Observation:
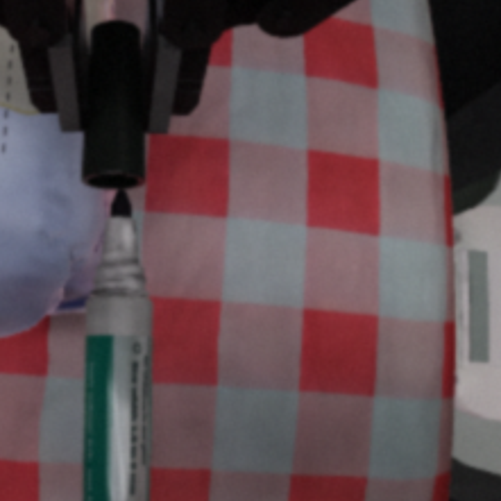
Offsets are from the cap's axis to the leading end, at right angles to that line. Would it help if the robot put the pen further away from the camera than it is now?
Yes
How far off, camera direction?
7 mm too close to the camera.
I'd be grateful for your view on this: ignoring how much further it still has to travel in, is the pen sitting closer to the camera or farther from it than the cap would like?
closer
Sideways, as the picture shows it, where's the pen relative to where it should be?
Too far right
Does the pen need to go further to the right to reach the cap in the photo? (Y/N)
N
